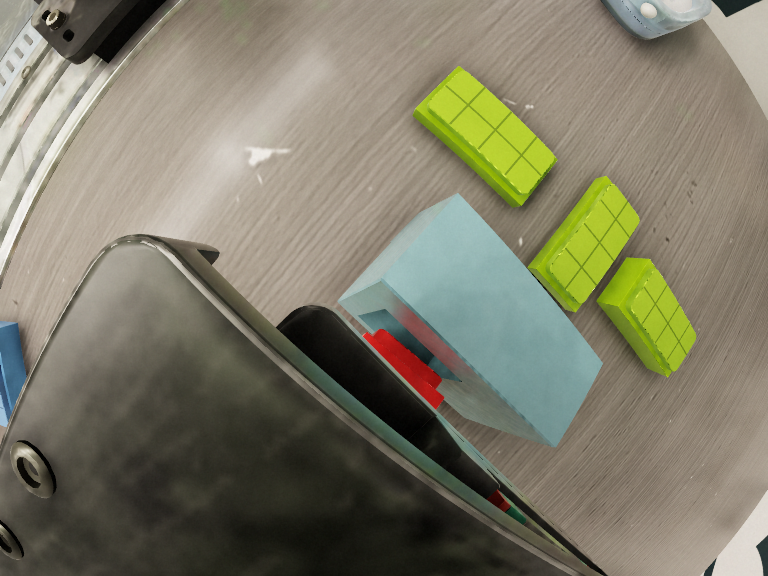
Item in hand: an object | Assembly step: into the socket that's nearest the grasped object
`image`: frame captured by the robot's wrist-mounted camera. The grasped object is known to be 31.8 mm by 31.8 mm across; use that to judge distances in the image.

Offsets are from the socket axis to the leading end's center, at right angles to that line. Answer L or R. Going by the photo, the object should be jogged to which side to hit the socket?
L
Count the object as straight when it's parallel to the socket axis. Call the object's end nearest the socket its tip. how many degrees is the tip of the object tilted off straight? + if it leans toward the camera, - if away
-2°
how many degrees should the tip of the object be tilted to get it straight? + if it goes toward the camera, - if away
+2°
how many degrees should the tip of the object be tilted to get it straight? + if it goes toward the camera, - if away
+2°
